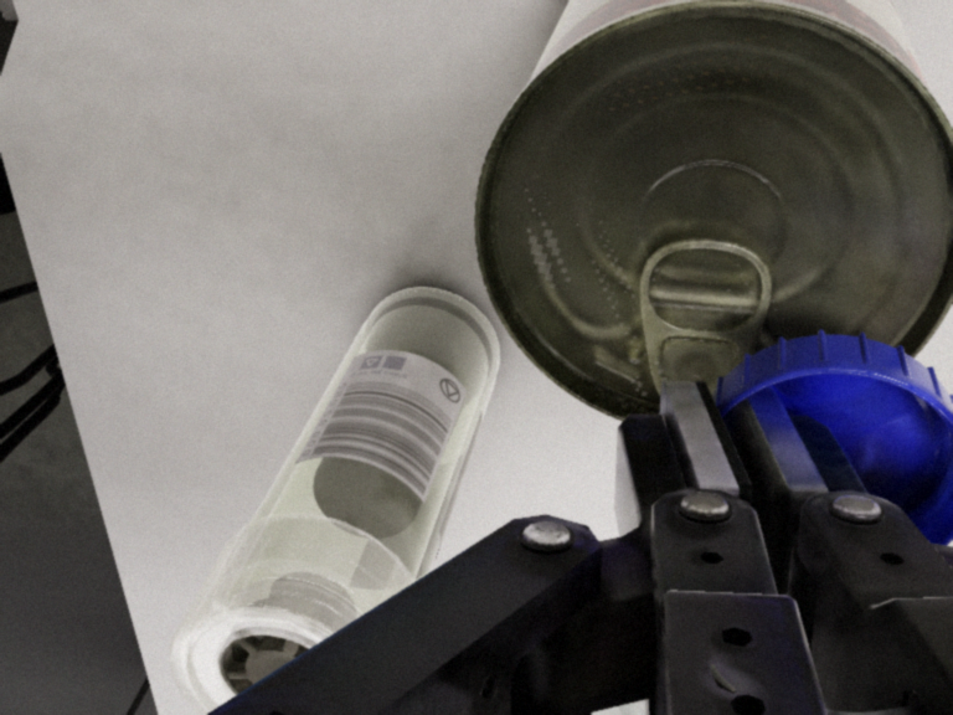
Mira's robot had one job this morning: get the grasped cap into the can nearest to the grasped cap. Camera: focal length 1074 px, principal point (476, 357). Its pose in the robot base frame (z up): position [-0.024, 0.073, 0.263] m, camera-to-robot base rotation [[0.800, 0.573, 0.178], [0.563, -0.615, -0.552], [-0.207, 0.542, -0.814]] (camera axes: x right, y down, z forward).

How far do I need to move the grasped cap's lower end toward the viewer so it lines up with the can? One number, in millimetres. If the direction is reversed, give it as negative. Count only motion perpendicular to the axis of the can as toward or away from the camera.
27.9
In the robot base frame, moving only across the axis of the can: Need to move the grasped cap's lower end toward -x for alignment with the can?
Yes
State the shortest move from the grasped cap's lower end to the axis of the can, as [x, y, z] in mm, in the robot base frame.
[-31.3, 8.2, 0.0]
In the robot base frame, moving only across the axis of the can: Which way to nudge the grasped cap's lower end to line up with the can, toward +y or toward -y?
+y
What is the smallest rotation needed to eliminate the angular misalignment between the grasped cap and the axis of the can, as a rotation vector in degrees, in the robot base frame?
[1, 2, 0]
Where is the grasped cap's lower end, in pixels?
(825, 438)
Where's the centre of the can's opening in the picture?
(710, 246)
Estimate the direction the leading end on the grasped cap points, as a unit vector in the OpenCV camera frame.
[0.22, -0.51, 0.83]
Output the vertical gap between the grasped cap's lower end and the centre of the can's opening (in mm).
12.4 mm
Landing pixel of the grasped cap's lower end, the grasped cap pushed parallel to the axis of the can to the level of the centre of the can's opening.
(821, 392)
